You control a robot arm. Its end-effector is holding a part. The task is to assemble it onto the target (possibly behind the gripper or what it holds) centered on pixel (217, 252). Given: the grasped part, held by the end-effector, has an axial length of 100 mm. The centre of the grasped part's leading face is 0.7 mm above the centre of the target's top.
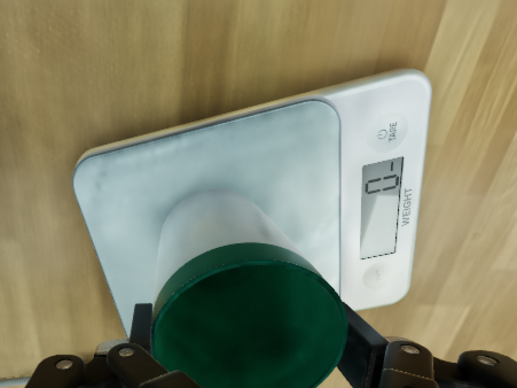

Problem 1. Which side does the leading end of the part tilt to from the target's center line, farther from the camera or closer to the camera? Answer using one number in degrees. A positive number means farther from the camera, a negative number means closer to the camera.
1
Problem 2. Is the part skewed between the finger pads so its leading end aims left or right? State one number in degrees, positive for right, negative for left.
-1
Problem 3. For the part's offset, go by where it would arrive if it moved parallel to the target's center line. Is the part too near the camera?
Yes
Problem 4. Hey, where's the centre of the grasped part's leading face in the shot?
(212, 239)
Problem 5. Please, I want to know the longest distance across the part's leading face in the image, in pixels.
106
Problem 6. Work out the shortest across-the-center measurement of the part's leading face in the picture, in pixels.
94
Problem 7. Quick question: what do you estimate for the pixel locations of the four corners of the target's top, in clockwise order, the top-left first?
(61, 162), (342, 90), (341, 324), (134, 361)
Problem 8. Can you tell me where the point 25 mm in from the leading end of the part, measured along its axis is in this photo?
(218, 258)
